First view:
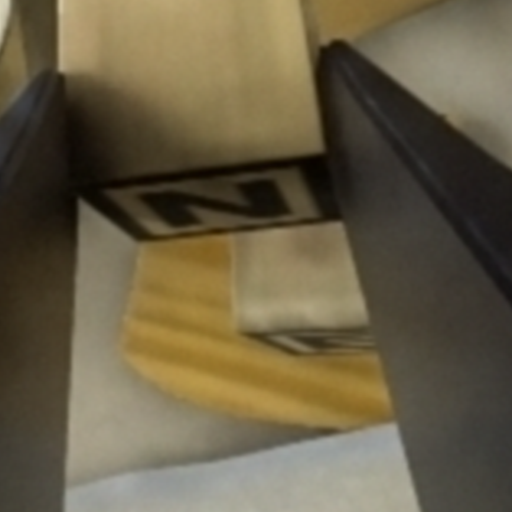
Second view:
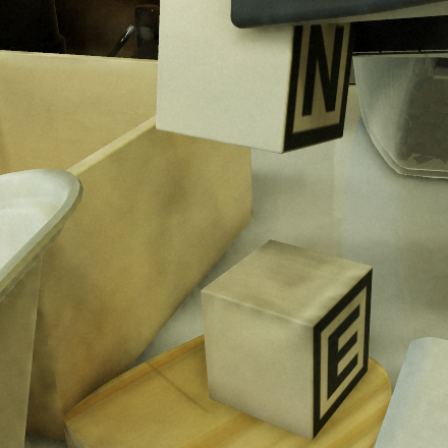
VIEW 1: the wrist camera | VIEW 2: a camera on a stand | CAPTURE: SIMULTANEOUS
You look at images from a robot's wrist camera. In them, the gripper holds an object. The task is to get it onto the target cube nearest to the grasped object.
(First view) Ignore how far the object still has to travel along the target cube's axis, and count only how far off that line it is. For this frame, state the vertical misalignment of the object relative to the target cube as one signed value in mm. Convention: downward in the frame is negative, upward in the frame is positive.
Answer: +8 mm

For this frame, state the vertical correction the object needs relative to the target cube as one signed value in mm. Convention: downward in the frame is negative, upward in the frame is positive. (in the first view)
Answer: -8 mm

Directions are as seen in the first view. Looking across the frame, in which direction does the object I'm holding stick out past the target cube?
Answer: To the left.

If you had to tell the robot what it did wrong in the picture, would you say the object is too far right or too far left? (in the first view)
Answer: I'd say it's too far left.

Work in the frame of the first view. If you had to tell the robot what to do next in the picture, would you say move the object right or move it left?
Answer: I'd say move it right.

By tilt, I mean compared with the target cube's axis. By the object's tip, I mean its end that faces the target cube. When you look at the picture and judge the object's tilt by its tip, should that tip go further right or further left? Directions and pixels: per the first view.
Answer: The tip should go further right.

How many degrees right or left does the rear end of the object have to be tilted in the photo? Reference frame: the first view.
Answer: 11° left.

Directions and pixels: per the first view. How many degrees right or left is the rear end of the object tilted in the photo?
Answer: 11° right.

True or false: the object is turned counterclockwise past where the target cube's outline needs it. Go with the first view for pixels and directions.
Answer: True
